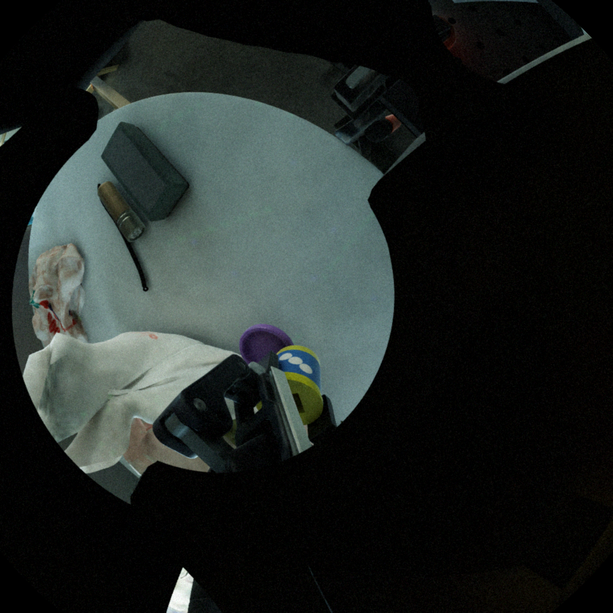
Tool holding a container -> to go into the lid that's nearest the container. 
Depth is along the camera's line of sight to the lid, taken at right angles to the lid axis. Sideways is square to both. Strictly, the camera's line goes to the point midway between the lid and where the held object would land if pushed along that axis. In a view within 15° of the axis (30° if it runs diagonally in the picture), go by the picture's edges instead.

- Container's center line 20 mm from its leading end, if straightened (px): [290, 377]
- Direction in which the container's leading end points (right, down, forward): [0.09, -0.41, 0.91]
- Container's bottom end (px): [297, 363]
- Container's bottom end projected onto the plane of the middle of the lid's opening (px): [298, 360]
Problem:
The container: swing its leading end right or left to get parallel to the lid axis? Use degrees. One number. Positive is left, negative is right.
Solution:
-8
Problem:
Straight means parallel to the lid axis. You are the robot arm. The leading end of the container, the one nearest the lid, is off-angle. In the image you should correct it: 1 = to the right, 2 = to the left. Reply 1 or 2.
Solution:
1
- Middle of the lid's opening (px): [265, 353]
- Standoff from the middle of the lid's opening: 5 mm
